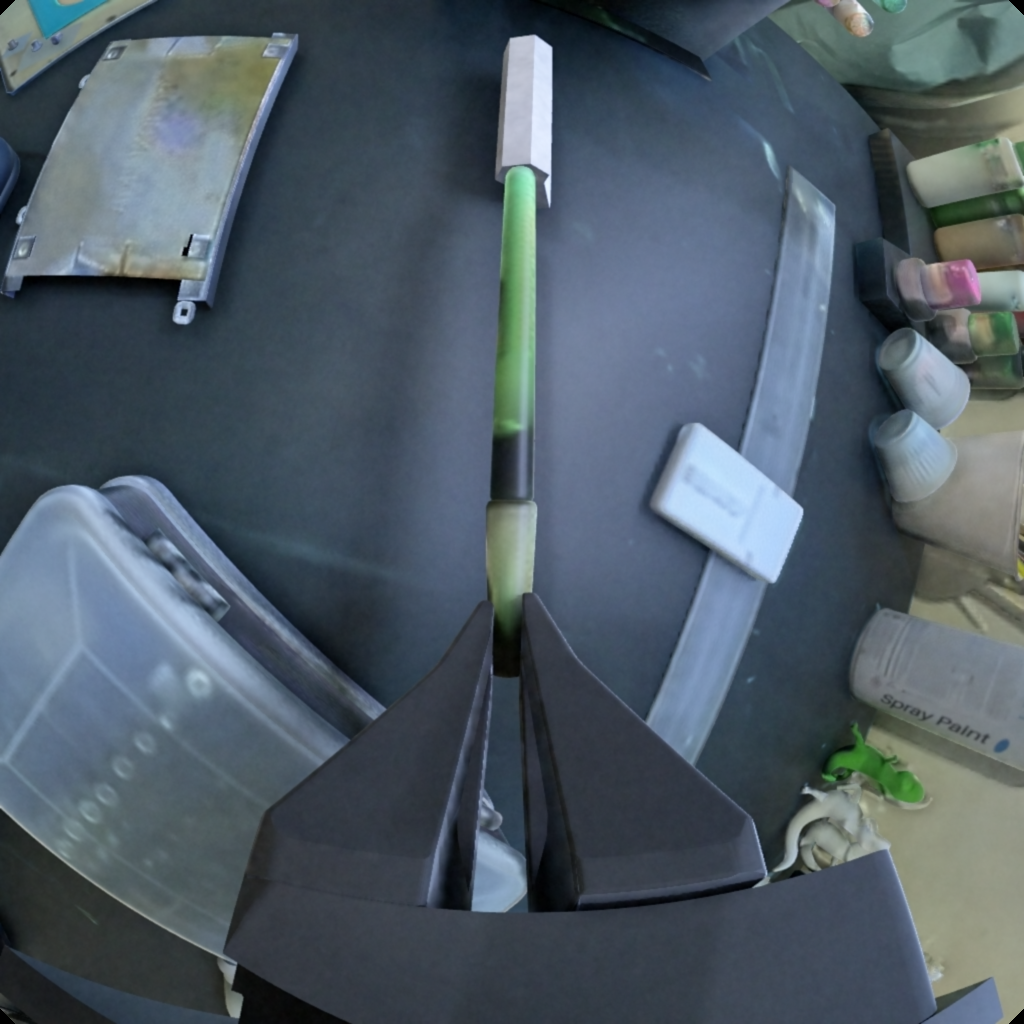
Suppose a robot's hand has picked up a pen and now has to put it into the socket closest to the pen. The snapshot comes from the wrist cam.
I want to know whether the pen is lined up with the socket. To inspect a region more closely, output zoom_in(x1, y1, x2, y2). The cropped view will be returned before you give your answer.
zoom_in(440, 120, 600, 280)
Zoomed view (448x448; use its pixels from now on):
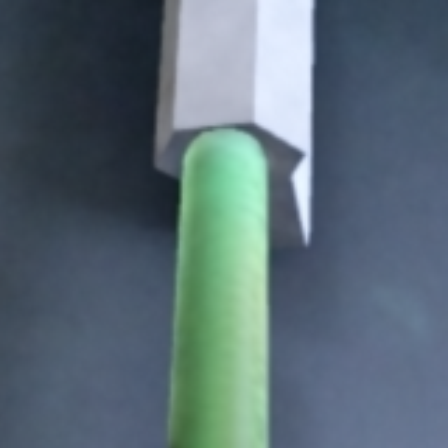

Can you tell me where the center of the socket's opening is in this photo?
[230, 160]

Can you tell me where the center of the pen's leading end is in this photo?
[225, 145]

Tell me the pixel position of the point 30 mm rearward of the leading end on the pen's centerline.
[218, 391]

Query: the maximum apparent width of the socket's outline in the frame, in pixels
89 px

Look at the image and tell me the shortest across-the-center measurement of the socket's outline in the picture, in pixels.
44 px

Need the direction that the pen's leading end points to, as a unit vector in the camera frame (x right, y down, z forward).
[0.03, -1.00, 0.01]

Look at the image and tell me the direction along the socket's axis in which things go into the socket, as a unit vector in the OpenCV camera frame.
[0.04, -0.99, -0.11]

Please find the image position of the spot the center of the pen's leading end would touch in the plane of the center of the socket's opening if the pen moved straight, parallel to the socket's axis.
[226, 118]

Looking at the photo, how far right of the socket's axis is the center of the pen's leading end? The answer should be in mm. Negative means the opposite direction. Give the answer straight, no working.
-0.6

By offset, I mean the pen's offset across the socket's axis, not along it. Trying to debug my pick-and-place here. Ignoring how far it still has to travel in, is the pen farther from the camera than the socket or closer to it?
Closer

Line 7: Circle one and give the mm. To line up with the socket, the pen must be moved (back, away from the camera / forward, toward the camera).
Back, away from the camera, 8.3 mm

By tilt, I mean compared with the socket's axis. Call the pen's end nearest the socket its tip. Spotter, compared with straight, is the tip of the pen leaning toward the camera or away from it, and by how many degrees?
Away from the camera, 7.2°
